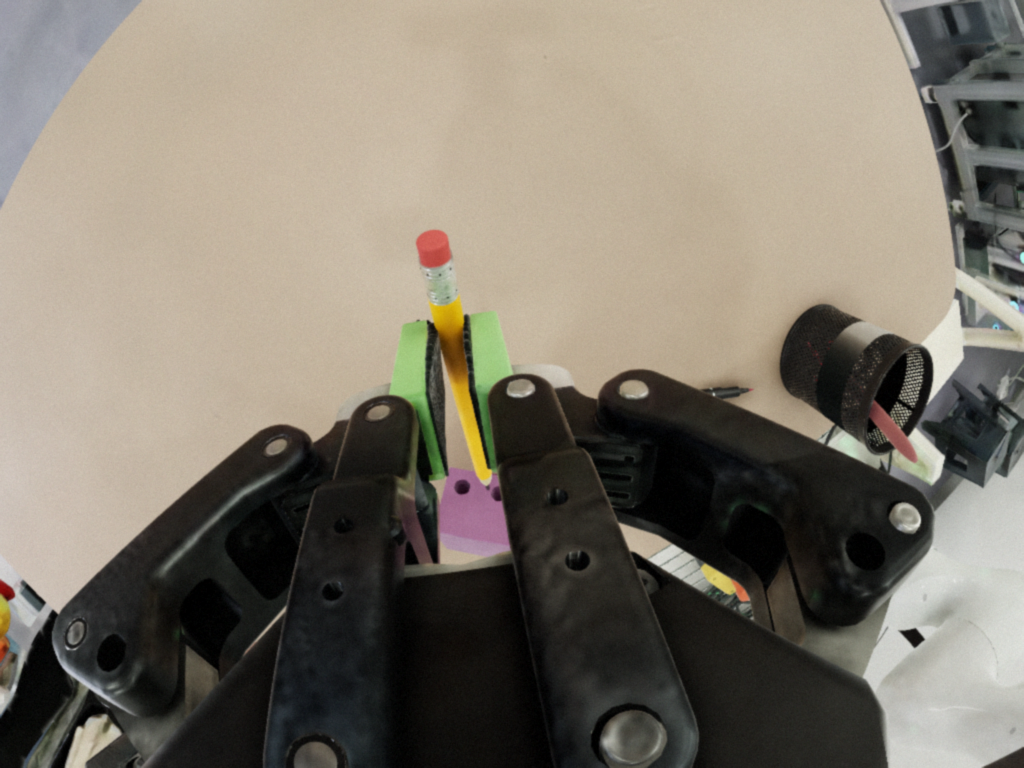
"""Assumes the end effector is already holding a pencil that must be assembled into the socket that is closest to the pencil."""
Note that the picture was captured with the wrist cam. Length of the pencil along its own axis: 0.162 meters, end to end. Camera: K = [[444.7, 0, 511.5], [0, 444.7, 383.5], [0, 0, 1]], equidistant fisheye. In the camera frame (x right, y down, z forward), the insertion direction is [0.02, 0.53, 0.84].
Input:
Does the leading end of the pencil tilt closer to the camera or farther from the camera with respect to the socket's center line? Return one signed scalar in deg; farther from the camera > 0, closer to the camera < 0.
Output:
+1

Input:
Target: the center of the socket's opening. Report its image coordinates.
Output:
(499, 493)

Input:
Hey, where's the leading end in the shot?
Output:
(488, 489)

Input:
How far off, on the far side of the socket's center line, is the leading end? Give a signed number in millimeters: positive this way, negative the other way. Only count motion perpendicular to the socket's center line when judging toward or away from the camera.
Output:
-0.4

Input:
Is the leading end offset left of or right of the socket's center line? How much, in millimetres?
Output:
5.2 mm left

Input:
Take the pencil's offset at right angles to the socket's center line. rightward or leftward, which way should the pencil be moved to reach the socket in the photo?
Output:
rightward

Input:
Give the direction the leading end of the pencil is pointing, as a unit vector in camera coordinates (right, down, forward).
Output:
[0.03, 0.51, 0.86]

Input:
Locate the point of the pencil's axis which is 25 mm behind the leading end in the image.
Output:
(484, 473)

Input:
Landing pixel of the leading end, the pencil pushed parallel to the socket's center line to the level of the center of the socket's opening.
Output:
(489, 496)

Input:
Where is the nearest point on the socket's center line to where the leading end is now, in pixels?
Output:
(498, 486)

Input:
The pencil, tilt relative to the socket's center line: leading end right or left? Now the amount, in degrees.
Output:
1° right

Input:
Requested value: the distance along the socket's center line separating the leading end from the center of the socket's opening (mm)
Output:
11.2

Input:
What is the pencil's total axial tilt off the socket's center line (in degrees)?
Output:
1
